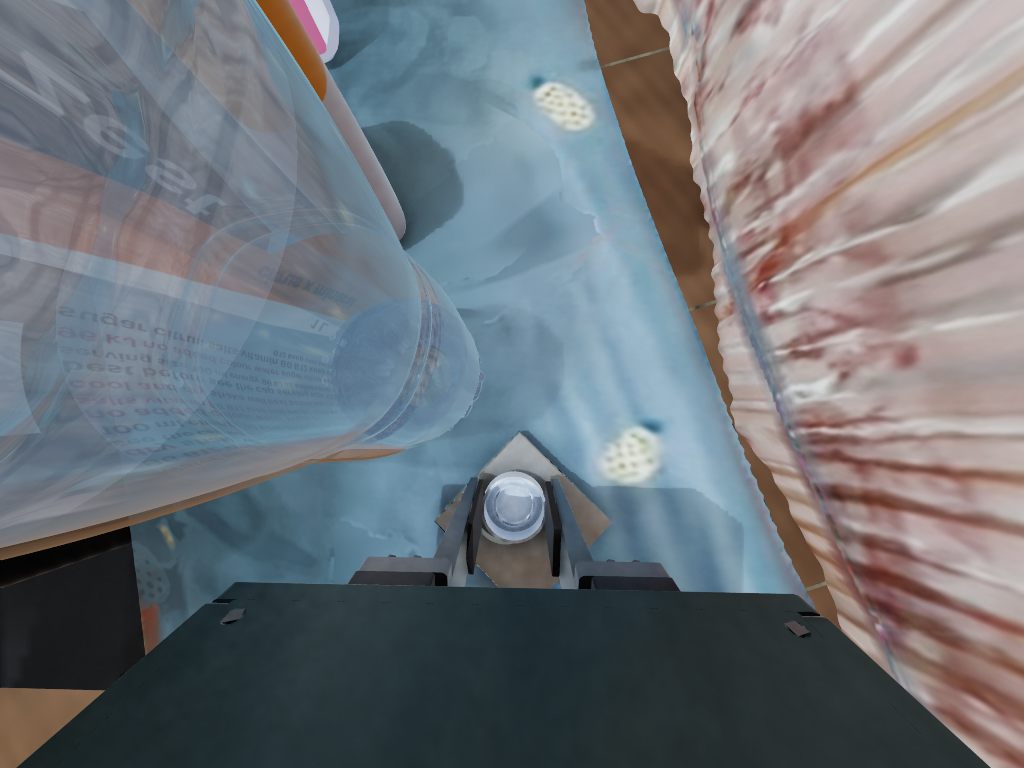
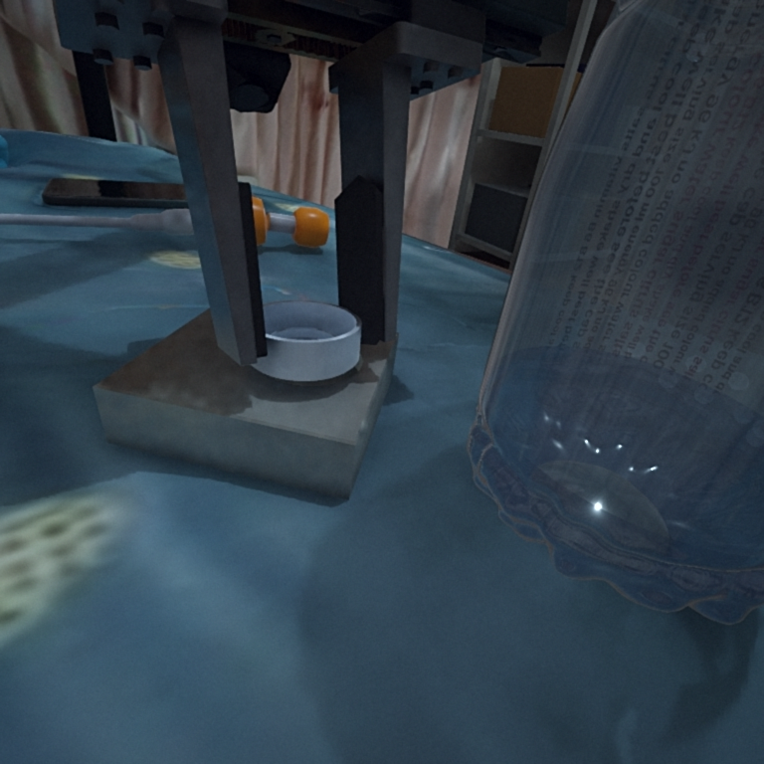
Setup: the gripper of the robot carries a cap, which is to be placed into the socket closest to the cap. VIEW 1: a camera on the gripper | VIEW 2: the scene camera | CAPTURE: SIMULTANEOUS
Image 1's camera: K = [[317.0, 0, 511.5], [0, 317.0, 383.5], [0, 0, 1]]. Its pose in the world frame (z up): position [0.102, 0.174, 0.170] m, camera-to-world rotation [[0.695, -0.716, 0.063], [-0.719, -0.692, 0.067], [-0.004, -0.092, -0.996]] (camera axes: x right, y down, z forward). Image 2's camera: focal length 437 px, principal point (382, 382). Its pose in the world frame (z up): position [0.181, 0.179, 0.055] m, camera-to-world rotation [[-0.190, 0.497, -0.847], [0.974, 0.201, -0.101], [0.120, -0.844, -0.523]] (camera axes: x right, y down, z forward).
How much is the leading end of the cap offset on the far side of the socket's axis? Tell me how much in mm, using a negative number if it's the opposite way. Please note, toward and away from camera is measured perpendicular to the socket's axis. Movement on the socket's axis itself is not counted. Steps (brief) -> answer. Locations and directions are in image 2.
Image 2: leading end at (303, 355), socket at (308, 356)
Image 1: leading end at (514, 501), socket at (505, 511)
Let g be the gap along the axis, d the offset away from image 2's camera, and s the offset to the right in image 2
s ≈ -1.6 mm
In image 2 it looks 0.1 mm out along the axis: 0.87 g + 0.49 d = 0.1
In image 1 it looks -5.3 mm out along the axis: 0.29 g + 0.89 d - 0.34 s = -5.3
Solving: g = 4.7 mm, d = -8.1 mm
=> -8.1

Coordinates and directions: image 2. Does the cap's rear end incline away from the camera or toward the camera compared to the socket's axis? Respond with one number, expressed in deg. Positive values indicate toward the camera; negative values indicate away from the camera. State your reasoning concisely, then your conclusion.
If it were straight, the cap would be seen about 61° from end-on
It's seen about 64° from end-on
Its rear end leans 64 - 61 = 3° away from the camera, so its leading end points toward the camera
=> -3
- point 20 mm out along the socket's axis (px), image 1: (504, 523)
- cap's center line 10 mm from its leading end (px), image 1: (514, 508)
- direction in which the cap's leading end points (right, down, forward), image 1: [0.01, 0.03, 1.00]
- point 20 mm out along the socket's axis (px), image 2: (310, 299)
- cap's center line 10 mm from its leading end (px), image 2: (303, 325)
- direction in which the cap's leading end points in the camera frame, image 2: [-0.09, 0.88, 0.47]
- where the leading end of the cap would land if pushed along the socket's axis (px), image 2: (303, 368)
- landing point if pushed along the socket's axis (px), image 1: (514, 499)

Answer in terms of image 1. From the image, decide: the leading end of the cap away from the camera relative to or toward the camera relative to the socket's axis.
toward

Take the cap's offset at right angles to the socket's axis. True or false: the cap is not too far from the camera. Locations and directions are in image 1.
True
